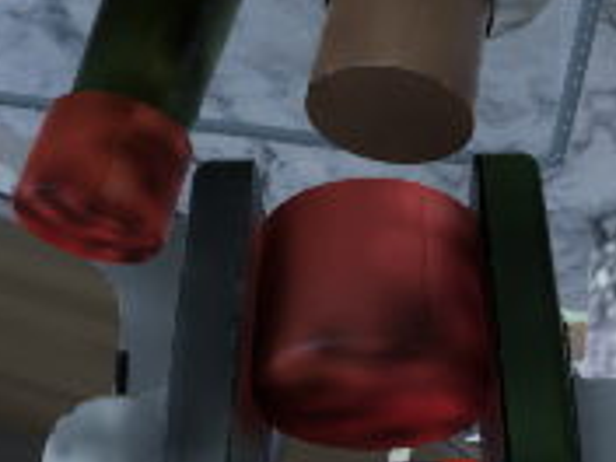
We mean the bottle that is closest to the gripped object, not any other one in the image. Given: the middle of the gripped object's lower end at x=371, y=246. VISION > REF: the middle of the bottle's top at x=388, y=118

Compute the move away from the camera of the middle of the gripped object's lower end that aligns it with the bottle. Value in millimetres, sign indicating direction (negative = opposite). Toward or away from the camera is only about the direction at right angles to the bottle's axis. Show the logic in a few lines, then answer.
Leading end at x=371, y=246, bottle at x=388, y=118
Gap along the axis ≈ 17.6 mm
Pushed straight on, it lands at x=393, y=119
Its miss has a component of 0.3 px away from the camera
Scale that way ≈ 4.56 px/mm
Offset = 0.3 / 4.56 = 0.1 mm
Answer: -0.1

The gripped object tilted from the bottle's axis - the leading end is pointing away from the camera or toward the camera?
away

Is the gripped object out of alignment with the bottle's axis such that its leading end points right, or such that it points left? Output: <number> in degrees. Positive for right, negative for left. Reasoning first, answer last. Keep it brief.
Leading end at x=371, y=246
20 mm back along its center line: x=373, y=405
If it were straight, that would be at x=342, y=413
The difference has a component of 28.4 px right
At about 9.69 px/mm, that's 28.4 / 9.69 = 2.9 mm
Its rear end leans asin(2.9 / 20) = 8° that way, so its leading end points left
Answer: -8
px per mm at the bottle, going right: 8.1
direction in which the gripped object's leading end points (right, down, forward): [-0.04, -0.73, 0.69]
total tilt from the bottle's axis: 12°
